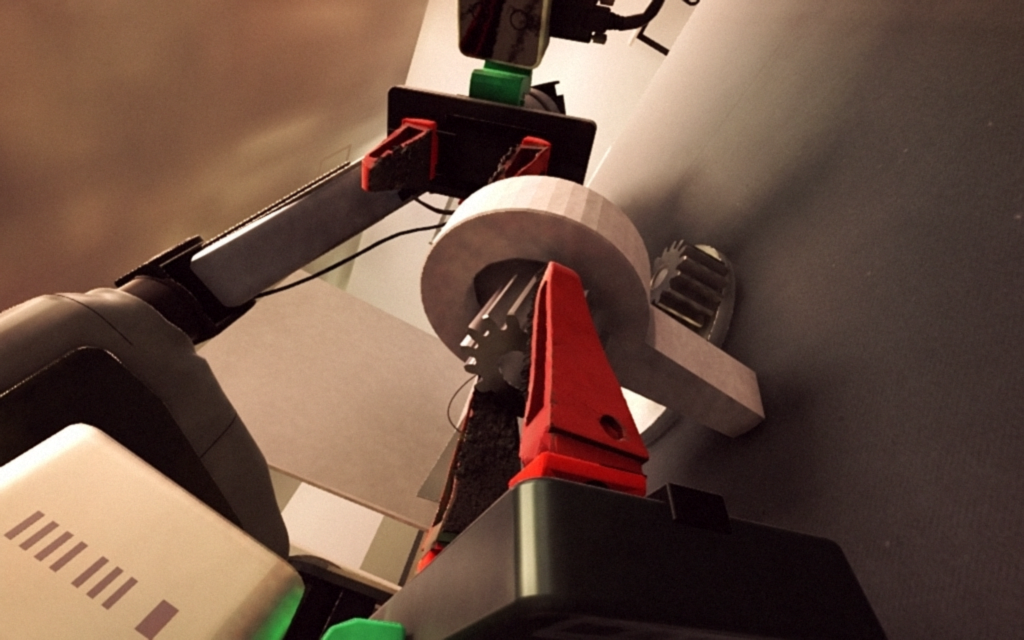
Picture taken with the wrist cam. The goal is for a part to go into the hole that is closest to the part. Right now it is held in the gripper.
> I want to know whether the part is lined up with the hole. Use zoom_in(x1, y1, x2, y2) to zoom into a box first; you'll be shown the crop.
zoom_in(450, 240, 740, 530)
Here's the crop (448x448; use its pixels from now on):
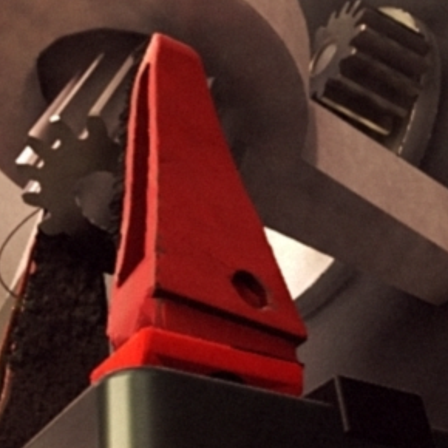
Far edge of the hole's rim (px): x=101, y=184
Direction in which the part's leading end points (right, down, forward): [0.38, -0.56, 0.74]
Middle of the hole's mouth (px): x=120, y=116
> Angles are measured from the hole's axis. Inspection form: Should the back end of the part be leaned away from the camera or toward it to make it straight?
The back end should be leaned 2° away from the camera.
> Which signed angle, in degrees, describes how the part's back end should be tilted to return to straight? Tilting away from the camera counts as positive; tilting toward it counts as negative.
+2°
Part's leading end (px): x=153, y=130
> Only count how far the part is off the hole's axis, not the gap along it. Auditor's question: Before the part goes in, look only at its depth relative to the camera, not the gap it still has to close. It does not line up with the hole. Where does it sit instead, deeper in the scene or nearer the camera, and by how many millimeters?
Nearer the camera, 2 mm
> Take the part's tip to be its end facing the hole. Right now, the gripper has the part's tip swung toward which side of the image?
Right
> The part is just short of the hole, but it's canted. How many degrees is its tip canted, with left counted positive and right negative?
-9°
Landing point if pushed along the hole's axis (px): x=156, y=119
